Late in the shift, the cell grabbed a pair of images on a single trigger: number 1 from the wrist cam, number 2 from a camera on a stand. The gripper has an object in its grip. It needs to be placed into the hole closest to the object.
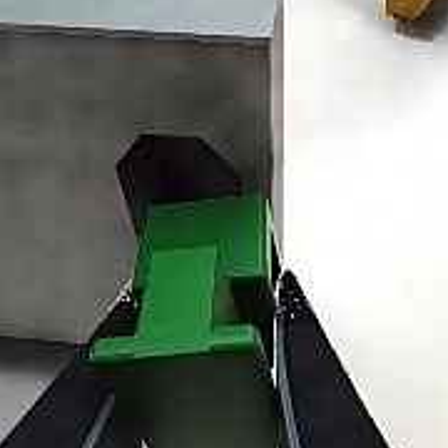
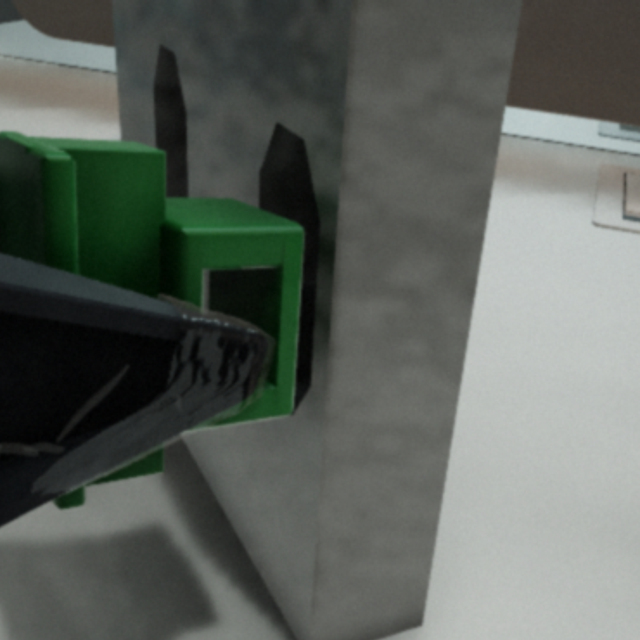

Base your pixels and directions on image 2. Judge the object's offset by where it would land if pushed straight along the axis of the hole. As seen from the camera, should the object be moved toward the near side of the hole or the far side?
far

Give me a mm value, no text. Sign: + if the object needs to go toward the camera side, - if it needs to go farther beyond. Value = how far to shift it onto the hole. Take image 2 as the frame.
-7.1

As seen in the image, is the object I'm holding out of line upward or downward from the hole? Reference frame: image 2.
downward

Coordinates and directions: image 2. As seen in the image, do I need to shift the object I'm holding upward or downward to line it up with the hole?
upward

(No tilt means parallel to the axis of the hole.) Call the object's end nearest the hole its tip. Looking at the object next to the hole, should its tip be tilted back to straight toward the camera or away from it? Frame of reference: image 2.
Its tip should be tilted back toward the camera.

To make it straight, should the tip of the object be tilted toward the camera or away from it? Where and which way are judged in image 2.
The tip should be tilted 8° toward the camera.

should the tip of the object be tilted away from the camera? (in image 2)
no

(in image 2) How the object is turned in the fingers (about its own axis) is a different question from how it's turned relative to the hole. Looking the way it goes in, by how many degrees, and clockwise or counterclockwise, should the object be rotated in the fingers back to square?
It should be rotated 8° clockwise back to square.

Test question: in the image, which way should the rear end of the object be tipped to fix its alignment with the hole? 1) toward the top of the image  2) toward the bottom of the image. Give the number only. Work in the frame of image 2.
2

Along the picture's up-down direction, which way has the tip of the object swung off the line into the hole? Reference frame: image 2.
Downward

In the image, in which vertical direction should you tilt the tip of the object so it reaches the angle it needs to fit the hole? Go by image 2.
Up
